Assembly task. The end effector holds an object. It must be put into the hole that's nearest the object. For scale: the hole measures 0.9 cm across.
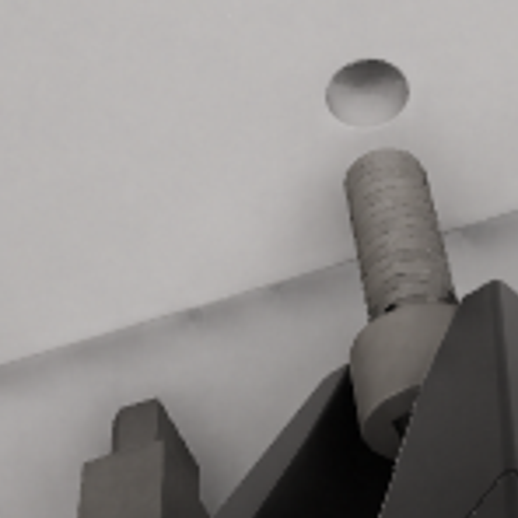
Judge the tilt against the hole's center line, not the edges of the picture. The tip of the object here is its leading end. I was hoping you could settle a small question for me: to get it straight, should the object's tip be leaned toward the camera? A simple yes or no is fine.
No
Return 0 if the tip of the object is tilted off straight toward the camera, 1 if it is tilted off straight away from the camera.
0
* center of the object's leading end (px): [384, 177]
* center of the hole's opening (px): [367, 95]
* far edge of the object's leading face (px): [390, 203]
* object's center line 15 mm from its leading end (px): [410, 297]
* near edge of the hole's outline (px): [360, 61]
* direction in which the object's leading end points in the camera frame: [-0.10, -0.67, 0.73]
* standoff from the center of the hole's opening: 14.9 mm
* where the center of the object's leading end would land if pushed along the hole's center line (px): [367, 95]
